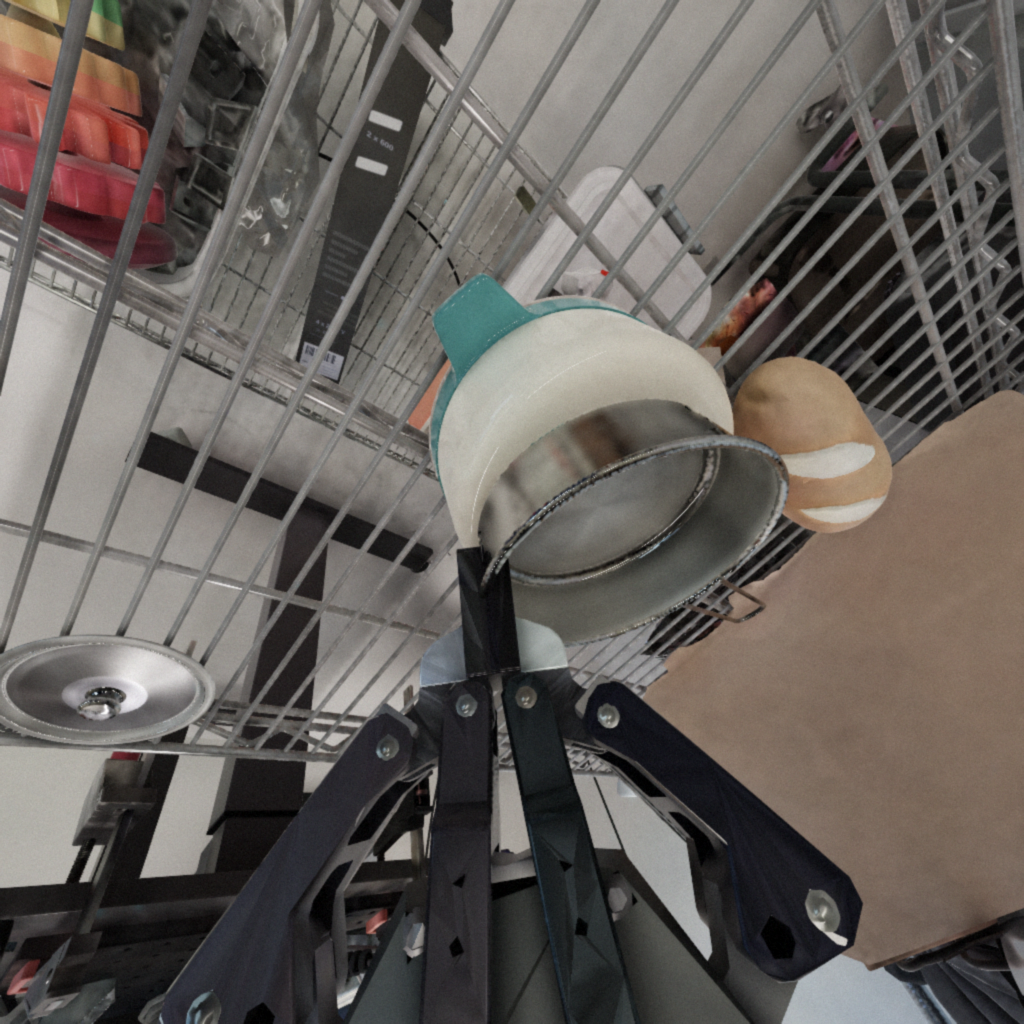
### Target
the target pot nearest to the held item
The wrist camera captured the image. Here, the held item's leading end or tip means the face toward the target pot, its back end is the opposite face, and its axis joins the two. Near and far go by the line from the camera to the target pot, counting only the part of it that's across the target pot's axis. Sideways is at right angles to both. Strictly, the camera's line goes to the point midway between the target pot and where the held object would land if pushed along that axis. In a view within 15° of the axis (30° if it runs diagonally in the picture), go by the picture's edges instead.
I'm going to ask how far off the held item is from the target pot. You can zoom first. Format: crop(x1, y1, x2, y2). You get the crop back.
crop(320, 100, 860, 640)
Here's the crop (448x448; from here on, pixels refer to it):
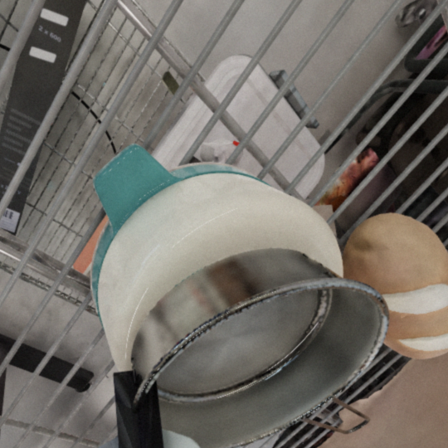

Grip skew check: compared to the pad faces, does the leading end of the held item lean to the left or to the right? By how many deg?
10° left

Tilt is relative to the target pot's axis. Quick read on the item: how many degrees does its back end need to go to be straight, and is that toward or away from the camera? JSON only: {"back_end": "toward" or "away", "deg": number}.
{"back_end": "toward", "deg": 10}

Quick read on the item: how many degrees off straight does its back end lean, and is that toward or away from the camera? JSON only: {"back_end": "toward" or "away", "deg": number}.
{"back_end": "away", "deg": 10}

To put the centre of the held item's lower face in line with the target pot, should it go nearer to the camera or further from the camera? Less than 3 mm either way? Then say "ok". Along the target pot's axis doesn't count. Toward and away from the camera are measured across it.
further
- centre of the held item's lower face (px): [229, 334]
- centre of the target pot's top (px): [237, 329]
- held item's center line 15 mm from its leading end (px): [245, 361]
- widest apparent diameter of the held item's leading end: 211 px
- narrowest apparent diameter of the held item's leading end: 123 px
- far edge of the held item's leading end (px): [262, 371]
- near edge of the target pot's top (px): [174, 248]
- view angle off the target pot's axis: 45°
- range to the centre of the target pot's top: 16.9 cm
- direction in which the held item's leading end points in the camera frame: [-0.29, -0.72, 0.63]
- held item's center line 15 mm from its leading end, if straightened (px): [246, 356]
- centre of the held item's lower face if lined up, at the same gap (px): [250, 345]
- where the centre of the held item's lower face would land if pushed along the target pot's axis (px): [217, 319]
